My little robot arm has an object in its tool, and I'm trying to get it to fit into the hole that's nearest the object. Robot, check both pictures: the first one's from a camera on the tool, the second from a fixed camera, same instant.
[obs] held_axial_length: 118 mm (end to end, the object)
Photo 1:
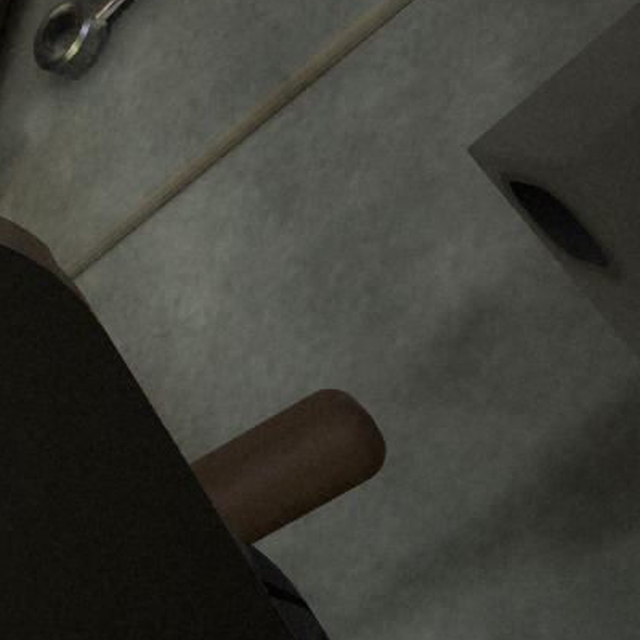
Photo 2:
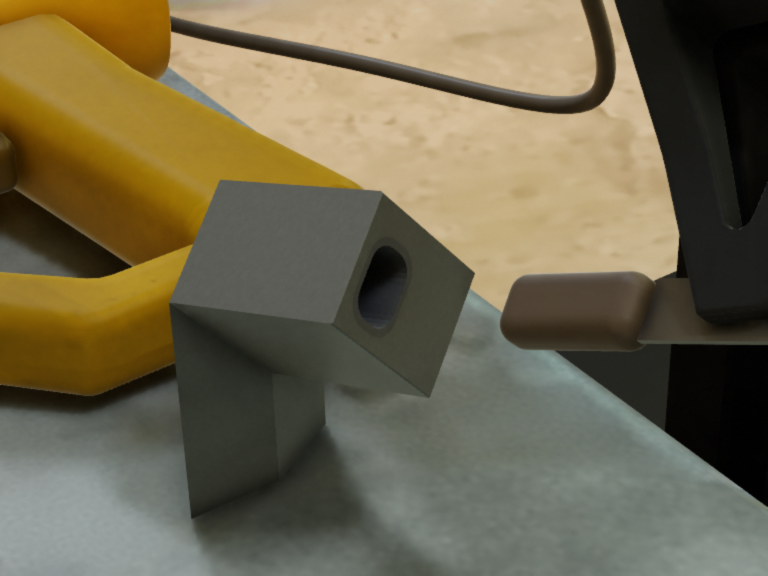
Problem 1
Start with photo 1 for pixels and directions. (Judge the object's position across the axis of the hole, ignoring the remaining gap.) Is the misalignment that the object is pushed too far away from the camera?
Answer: Yes

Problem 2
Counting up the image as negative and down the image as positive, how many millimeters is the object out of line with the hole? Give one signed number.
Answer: +4 mm

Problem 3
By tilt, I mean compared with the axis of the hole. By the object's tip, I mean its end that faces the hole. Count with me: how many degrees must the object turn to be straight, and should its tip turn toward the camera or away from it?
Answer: 5 degrees, toward the camera.

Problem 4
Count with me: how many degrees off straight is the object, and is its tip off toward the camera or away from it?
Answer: 5 degrees, away from the camera.

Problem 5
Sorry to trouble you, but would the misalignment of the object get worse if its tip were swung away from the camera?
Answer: Yes

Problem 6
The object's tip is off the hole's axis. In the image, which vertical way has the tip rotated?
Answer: Down
